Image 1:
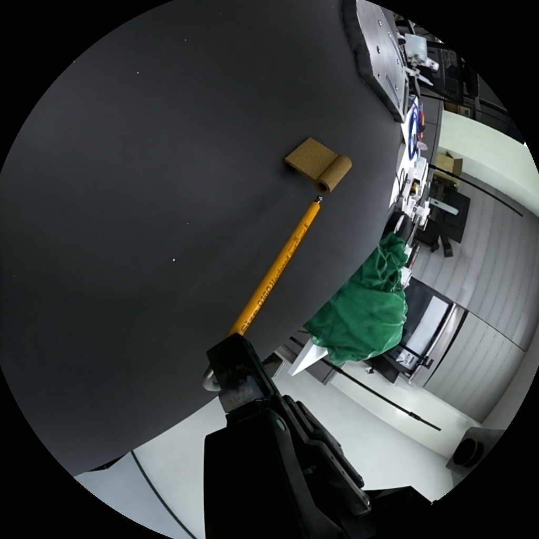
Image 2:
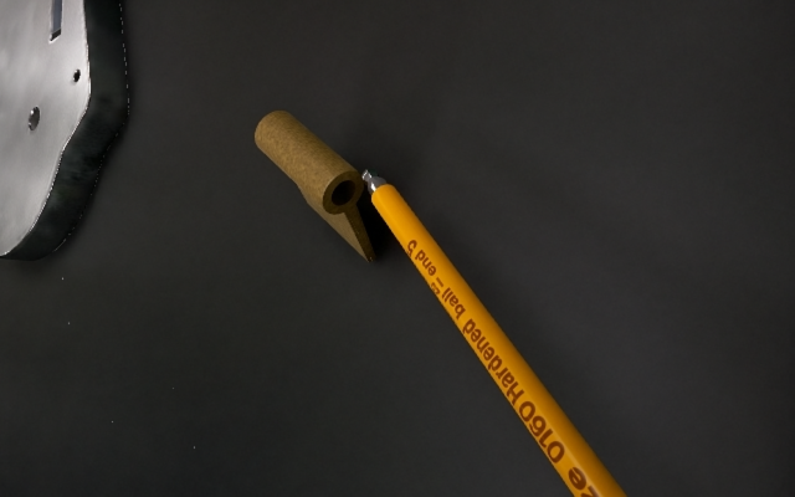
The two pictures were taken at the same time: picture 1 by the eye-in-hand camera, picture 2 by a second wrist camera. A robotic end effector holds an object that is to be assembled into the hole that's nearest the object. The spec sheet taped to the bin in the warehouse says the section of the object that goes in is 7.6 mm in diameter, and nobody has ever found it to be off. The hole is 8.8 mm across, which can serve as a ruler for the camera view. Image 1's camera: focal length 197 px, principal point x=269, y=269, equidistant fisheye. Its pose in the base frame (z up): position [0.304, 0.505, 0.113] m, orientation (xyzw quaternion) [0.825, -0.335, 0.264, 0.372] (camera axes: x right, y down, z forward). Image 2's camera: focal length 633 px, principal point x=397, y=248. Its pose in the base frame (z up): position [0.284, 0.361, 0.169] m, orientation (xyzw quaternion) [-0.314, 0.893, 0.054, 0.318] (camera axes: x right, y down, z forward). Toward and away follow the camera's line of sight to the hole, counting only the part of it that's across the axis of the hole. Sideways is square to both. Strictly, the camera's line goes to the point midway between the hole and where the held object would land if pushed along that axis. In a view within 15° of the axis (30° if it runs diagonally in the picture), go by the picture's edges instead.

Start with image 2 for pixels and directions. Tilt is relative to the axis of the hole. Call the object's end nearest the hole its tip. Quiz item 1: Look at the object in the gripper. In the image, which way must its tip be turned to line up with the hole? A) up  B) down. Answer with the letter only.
B
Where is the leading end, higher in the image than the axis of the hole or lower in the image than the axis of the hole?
higher
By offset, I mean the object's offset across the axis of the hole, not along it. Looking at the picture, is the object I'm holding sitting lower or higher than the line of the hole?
higher
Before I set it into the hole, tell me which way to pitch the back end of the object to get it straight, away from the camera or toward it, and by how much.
Away from the camera by 10°
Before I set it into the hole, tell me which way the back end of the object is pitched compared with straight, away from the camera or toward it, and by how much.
Toward the camera by 10°
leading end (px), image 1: x=320, y=197
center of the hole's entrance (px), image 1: x=321, y=187
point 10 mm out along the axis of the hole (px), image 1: x=315, y=194
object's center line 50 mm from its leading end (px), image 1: x=293, y=241
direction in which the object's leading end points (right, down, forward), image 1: [0.50, -0.79, 0.36]
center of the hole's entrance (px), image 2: x=343, y=193
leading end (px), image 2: x=367, y=173
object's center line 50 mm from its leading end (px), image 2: x=449, y=285
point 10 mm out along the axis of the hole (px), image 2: x=363, y=211
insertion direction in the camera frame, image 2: [-0.62, -0.56, 0.54]
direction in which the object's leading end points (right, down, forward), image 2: [-0.42, -0.61, 0.67]
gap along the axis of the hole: 3.0 mm
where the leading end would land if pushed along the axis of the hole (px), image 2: x=361, y=168
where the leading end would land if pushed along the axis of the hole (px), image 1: x=322, y=194
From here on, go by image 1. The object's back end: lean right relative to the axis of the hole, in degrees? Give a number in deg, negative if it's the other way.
+5
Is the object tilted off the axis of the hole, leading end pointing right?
no
